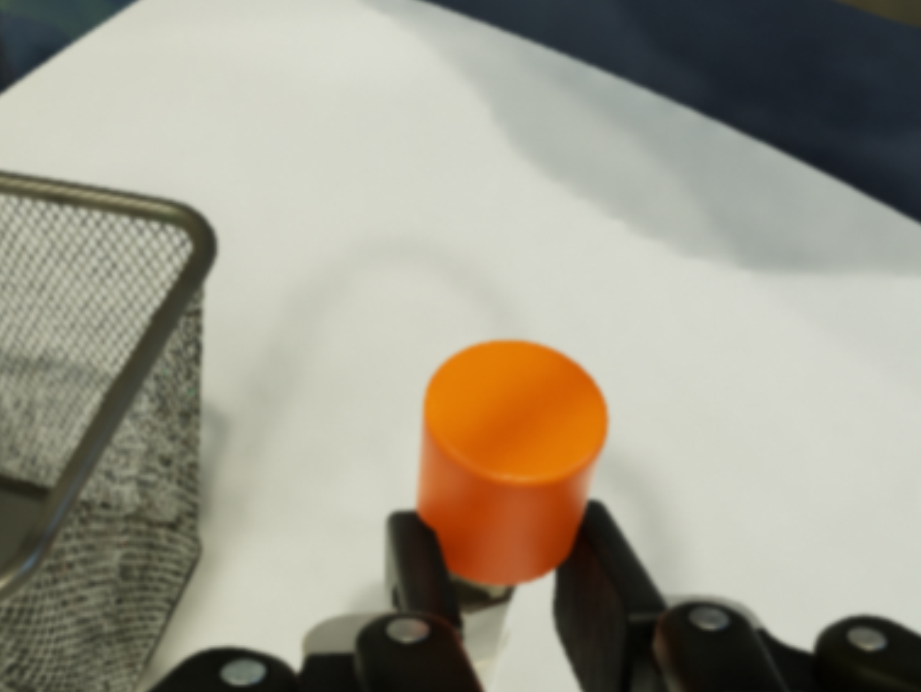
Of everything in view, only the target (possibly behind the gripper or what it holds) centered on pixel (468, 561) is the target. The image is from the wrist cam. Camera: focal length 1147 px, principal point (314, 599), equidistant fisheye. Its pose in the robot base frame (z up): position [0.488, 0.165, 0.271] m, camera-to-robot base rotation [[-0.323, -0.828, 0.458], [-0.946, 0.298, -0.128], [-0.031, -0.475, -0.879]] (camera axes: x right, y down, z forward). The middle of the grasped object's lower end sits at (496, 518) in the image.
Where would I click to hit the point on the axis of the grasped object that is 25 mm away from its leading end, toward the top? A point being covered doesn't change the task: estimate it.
(516, 412)

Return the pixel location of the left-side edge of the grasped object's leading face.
(416, 503)

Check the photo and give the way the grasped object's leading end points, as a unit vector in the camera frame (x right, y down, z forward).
[0.03, 0.49, 0.87]

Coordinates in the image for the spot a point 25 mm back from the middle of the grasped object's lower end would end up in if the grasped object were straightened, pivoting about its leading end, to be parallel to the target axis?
(516, 415)

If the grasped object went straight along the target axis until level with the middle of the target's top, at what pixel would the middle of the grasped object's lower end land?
(485, 577)

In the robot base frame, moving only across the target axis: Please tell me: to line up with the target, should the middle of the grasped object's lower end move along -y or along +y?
+y

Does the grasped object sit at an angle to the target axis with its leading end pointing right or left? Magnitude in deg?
0°

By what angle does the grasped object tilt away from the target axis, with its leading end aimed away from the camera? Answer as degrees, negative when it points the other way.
-1

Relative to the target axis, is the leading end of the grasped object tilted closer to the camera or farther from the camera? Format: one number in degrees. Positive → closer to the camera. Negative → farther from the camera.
1

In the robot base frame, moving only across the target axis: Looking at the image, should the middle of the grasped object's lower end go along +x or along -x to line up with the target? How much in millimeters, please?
+x, 3.7 mm

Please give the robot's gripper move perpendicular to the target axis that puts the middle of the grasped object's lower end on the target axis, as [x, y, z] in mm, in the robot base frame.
[3.7, 1.4, 0.0]

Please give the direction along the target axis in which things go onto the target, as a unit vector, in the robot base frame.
[0.00, 0.00, -1.00]

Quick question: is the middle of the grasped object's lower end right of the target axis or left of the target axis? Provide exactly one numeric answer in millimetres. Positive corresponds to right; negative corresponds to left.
3.1

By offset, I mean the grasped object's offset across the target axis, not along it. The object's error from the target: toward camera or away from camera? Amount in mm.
Toward camera, 2.4 mm.

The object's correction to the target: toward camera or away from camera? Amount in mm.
Away from camera, 2.4 mm.

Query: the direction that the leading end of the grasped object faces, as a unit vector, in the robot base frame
[-0.02, 0.01, -1.00]

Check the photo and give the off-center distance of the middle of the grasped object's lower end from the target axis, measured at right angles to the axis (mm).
3.9 mm
